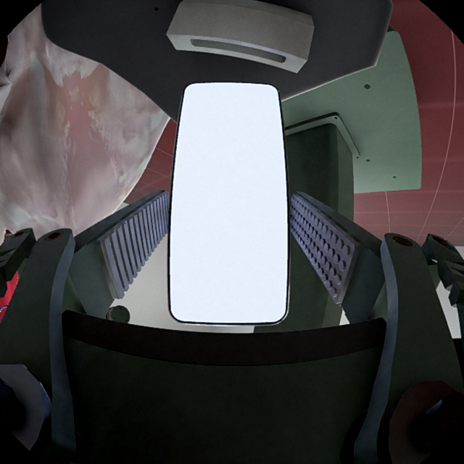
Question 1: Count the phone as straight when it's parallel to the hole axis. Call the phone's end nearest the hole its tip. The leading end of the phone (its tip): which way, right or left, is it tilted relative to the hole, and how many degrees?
Left, 9°

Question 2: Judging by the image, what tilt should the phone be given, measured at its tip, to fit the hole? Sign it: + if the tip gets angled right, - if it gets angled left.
9°

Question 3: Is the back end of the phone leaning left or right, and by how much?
Right, 9°

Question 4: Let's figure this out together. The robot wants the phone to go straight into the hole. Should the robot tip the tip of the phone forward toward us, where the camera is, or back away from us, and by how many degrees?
Forward toward us, 27 degrees.

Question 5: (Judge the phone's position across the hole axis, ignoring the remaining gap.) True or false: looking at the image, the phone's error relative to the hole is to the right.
True
